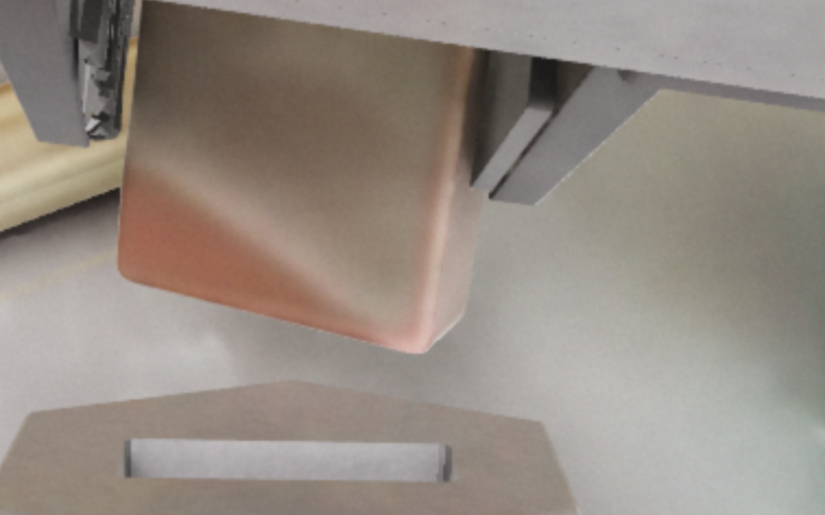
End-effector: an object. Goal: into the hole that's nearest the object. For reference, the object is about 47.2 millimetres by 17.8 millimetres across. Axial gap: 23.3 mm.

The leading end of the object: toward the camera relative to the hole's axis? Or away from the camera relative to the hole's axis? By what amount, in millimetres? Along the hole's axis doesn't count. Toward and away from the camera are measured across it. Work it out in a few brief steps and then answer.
Leading end at (289, 303), hole at (289, 459)
Gap along the axis ≈ 23.3 mm
Pushed straight in, it lands at (286, 460)
Its miss has a component of 0.9 px toward the camera
Scale that way ≈ 2.06 px/mm
Offset = 0.9 / 2.06 = 0.4 mm
Final answer: Toward, 0.4 mm
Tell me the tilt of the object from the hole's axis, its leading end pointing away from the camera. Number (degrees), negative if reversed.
9
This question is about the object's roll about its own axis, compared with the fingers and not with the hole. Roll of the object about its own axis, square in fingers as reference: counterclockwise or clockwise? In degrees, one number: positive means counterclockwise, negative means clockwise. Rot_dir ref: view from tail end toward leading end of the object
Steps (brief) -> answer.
Across its leading end, its midline runs from (140, 263) to (442, 343)
Square in the fingers, that would run from (121, 284) to (451, 320)
So it's rolled about 23° clockwise
Final answer: -23
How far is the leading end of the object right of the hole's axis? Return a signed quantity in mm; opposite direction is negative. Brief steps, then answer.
Leading end at (289, 303), hole at (289, 459)
Gap along the axis ≈ 23.3 mm
Pushed straight in, it lands at (286, 460)
Its miss has a component of 3.5 px left
Scale that way ≈ 7.02 px/mm
Offset = 3.5 / 7.02 = 0.5 mm
Final answer: -0.5
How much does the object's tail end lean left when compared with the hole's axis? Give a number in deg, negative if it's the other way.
-5
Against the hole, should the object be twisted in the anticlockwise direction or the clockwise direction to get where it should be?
anticlockwise
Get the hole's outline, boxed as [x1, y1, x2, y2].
[113, 438, 459, 481]
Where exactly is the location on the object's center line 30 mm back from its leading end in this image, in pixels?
(313, 97)
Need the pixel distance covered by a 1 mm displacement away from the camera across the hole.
2.1
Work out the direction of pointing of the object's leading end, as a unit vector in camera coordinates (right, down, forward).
[-0.18, 0.91, 0.38]
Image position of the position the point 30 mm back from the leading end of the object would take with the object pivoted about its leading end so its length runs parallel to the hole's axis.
(293, 89)
